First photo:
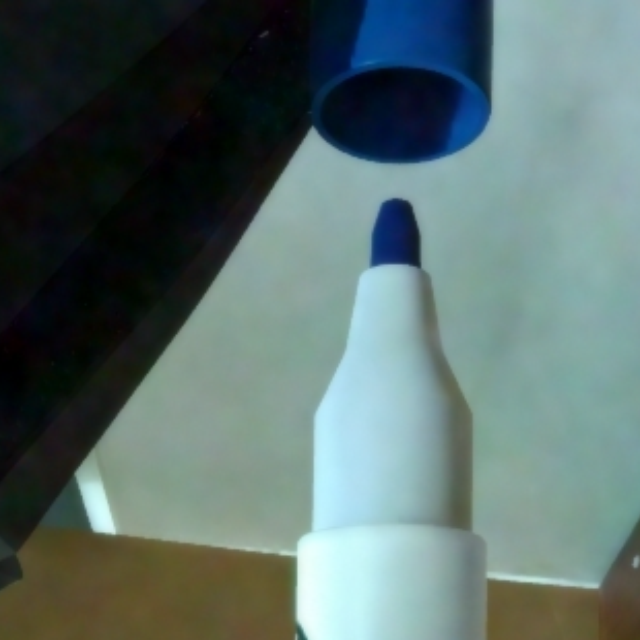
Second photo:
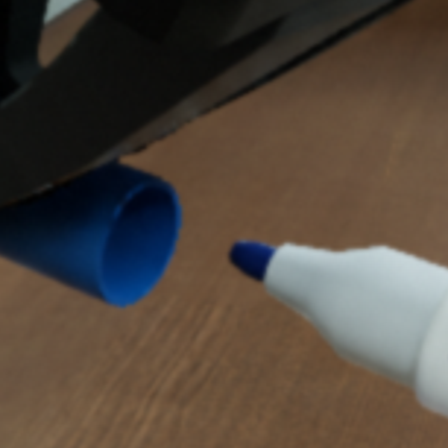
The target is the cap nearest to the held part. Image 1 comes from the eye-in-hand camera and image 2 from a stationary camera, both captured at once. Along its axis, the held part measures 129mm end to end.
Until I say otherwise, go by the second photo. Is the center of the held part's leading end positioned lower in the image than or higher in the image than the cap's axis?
Higher
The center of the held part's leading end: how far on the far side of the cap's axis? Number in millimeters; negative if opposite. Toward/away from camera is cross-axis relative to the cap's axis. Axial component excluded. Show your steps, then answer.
The second photo: leading end at x=230, y=249, cap at x=140, y=242
The first photo: leading end at x=396, y=197, cap at x=400, y=116
Let g be the gap along the axis, d the offset away from the second photo's camera, and s the offset downward in the second photo
s ≈ -3.0 mm
In the second photo it looks 9.6 mm out along the axis: 0.85 g + 0.53 d + 0.01 s = 9.6
In the first photo it looks 5.6 mm out along the axis: 0.87 g - 0.39 d + 0.29 s = 5.6
Solving: g = 9.1 mm, d = 3.6 mm
Final answer: 3.6
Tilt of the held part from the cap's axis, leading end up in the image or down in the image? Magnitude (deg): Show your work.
Leading end at x=230, y=249
20 mm back along its center line: x=385, y=311
If it were straight, that would be at x=386, y=309
The difference has a component of 1.5 px down in the image
At about 9.47 px/mm, that's 1.5 / 9.47 = 0.2 mm
Its rear end leans asin(0.2 / 20) = 1° that way, so its leading end points up in the image
Final answer: Up, 1°
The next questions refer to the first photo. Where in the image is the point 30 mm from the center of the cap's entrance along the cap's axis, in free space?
x=392, y=474
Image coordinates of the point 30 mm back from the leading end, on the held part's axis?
x=391, y=572
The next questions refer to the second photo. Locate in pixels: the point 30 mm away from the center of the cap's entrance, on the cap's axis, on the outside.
x=372, y=334
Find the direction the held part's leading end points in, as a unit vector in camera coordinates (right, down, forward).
[-0.85, -0.31, 0.42]
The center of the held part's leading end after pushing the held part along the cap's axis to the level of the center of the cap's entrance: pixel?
x=165, y=225
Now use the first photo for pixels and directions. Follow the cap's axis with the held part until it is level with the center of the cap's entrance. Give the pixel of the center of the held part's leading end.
x=398, y=82
